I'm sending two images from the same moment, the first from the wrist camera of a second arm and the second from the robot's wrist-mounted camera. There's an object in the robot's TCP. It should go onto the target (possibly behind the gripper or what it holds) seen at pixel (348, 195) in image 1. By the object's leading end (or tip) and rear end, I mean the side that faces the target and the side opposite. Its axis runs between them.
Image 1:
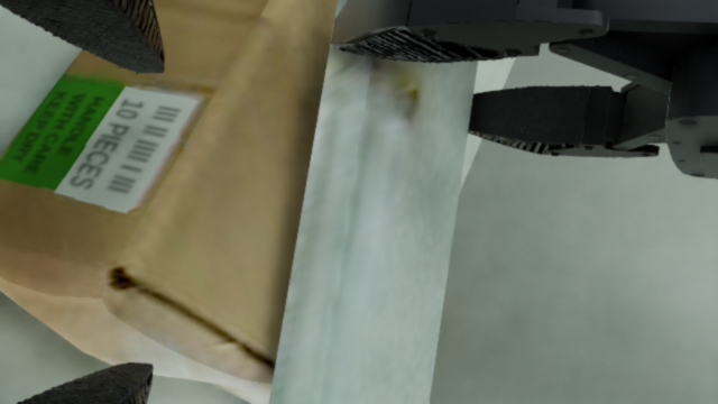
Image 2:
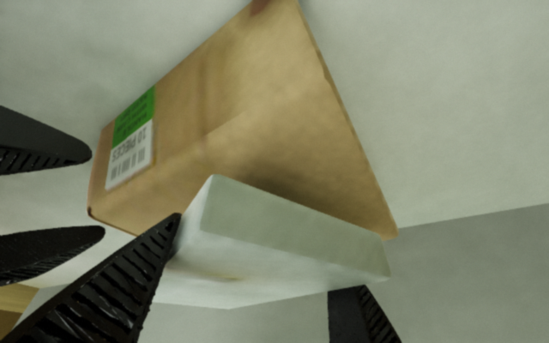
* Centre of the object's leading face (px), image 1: (368, 205)
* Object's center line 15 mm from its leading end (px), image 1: (398, 208)
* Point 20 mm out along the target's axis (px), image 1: (383, 194)
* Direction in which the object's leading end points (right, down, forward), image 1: [-0.82, -0.08, 0.56]
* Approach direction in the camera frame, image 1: [-0.82, 0.02, 0.57]
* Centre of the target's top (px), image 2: (254, 229)
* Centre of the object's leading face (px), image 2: (228, 257)
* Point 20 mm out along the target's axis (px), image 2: (253, 255)
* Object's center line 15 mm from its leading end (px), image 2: (224, 281)
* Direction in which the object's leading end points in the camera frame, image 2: [0.03, -0.78, 0.62]
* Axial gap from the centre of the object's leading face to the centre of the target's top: 23 mm
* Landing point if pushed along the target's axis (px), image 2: (232, 228)
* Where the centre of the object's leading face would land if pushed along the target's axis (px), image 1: (327, 205)
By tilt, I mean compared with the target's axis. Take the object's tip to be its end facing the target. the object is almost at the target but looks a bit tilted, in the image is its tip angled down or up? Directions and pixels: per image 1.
its tip is angled up.
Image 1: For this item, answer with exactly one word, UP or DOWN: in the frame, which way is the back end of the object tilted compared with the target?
DOWN
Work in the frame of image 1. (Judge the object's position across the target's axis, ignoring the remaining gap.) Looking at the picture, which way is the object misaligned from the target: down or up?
Down
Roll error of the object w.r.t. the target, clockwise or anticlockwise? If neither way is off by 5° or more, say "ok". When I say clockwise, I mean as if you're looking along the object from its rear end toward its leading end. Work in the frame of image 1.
Anticlockwise
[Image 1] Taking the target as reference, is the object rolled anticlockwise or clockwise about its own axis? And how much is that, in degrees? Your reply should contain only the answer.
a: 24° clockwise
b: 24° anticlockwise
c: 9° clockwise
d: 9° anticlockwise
b
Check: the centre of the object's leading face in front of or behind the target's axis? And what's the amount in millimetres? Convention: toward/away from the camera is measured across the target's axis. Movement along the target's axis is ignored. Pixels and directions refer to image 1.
17 mm in front
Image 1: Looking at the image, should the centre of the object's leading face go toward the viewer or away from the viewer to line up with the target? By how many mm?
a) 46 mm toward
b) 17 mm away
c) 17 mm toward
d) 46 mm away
b
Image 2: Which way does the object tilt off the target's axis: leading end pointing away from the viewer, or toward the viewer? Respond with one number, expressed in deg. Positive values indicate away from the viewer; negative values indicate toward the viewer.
-5
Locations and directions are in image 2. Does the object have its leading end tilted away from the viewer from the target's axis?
No
